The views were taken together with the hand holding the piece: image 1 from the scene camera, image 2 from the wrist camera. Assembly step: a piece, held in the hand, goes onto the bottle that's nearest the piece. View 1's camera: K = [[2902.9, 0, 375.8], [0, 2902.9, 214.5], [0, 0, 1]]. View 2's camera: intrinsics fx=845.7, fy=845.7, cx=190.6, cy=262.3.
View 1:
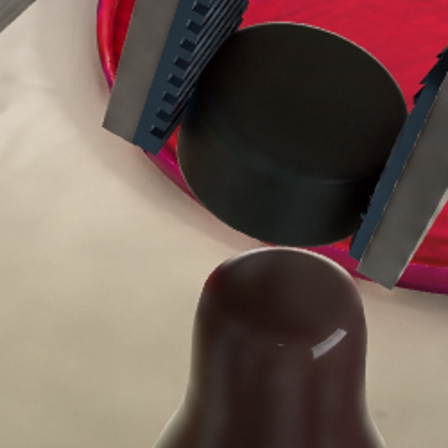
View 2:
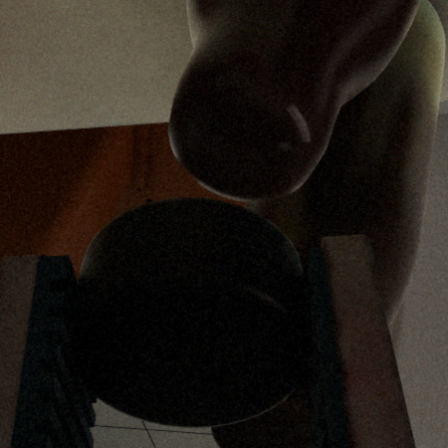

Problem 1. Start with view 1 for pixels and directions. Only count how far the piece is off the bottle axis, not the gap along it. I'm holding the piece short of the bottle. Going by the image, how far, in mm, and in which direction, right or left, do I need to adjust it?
1.4 mm, right

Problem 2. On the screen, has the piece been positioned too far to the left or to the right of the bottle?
It has been positioned too far to the left.

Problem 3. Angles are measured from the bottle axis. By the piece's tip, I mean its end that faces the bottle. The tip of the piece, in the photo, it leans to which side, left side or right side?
left

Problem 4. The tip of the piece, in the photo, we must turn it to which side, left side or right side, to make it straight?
right

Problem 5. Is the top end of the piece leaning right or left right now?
Right

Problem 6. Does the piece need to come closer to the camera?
No.

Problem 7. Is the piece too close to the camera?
Yes.

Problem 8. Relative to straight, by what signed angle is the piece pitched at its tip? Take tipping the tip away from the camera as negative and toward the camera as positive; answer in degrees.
-6°

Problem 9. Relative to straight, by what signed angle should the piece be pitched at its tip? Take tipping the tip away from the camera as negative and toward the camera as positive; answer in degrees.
+6°

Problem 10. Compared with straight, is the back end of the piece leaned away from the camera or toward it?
Toward the camera
